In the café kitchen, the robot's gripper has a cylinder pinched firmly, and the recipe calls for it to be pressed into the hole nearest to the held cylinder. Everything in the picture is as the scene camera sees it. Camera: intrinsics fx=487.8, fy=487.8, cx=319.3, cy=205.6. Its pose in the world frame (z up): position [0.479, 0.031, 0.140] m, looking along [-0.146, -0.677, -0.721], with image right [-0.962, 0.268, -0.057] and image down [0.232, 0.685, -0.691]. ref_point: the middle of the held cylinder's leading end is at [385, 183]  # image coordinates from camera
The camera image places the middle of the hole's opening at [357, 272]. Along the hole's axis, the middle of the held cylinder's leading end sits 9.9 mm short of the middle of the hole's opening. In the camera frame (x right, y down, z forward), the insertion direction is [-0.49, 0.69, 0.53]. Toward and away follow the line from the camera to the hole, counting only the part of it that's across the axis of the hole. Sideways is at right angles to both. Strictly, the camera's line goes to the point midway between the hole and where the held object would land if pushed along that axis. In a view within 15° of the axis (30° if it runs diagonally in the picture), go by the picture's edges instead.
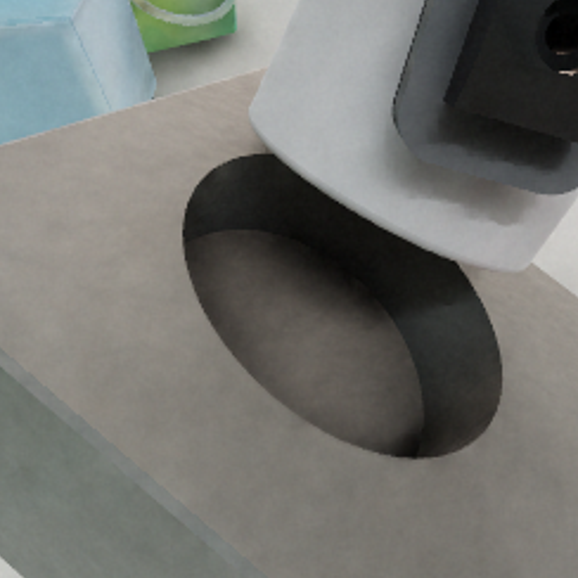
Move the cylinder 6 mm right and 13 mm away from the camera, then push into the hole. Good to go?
No. That move goes the wrong way. Swing the cylinder's tail end 8 degrees right and 13 degrees toward the camera, pivoting on its leading end. Move the cylinder 6 mm right and 13 mm toward the camera. Then push it straight in.

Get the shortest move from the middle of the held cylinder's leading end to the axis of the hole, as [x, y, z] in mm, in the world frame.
[4.3, 13.2, 2.6]

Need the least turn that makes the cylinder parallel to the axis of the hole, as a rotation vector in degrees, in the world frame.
[-13, 3, -8]

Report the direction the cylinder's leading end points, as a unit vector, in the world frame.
[0.59, 0.25, -0.77]
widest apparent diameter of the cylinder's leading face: 317 px
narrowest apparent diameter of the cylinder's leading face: 67 px
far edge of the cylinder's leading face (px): [407, 168]
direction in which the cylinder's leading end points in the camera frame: [-0.45, 0.84, 0.30]
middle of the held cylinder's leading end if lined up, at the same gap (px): [391, 233]
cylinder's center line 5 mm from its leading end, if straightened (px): [401, 162]
